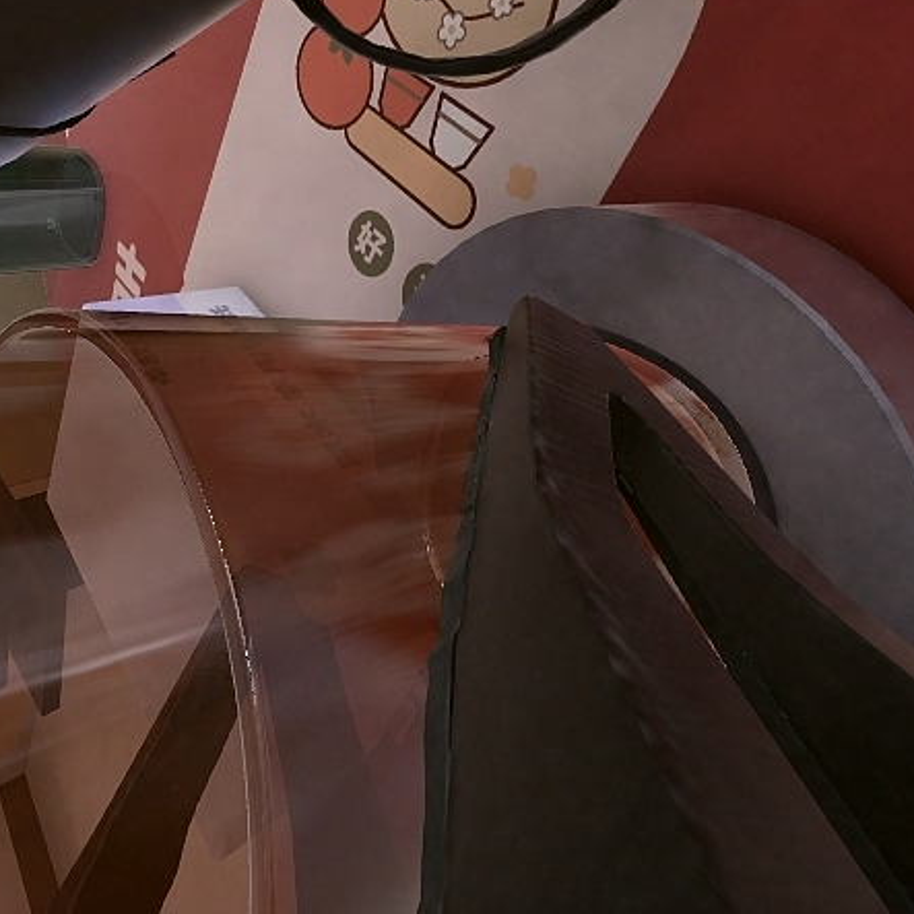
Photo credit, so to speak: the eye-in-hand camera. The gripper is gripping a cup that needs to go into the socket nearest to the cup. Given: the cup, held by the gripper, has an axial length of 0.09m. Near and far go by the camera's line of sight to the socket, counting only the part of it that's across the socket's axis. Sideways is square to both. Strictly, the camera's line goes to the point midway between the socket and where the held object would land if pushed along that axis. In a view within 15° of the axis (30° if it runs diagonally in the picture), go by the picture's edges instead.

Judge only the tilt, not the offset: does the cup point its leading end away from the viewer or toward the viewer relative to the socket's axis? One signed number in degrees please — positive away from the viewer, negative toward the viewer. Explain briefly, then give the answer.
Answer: Leading end at (565, 511)
50 mm back along its center line: (359, 584)
If it were straight, that would be at (353, 634)
The difference has a component of 23.4 px toward the viewer
At about 4.65 px/mm, that's 23.4 / 4.65 = 5.0 mm
Its tail end leans asin(5.0 / 50) = 6° that way, so its leading end points away from the viewer
Final answer: 6

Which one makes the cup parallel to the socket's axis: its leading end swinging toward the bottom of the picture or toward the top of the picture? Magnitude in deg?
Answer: up, 5°

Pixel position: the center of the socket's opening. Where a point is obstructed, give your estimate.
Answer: (577, 504)

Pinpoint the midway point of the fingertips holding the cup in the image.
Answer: (384, 479)

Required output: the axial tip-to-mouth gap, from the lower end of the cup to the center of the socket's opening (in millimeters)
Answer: 4.0 mm

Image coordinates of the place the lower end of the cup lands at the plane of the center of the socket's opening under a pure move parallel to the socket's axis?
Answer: (577, 504)
